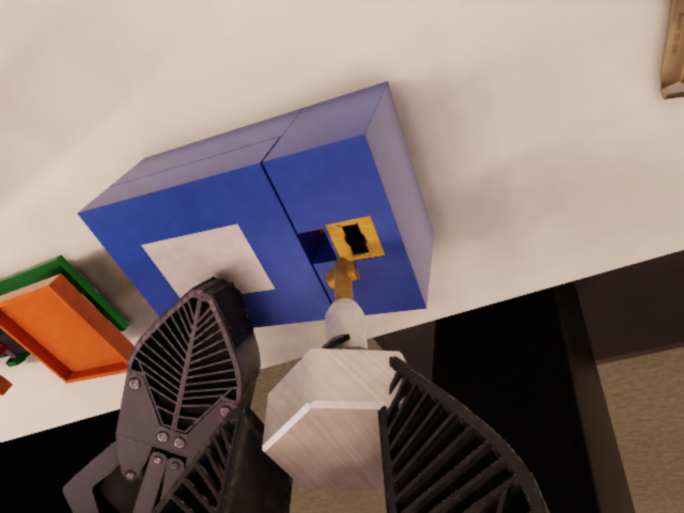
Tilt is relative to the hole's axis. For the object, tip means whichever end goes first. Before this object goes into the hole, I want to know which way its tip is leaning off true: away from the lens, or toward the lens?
Away from the lens
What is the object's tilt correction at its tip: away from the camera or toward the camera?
The tip needs 6° toward the camera.
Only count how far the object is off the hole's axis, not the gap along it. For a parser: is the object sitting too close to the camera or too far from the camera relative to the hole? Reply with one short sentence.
It is too far from the camera.
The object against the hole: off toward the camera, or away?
away
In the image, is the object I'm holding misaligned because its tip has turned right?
No
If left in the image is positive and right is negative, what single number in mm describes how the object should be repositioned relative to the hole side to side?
-2.3 mm
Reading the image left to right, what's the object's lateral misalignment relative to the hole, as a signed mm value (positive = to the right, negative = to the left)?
-2.3 mm
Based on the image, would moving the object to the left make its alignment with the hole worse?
Yes
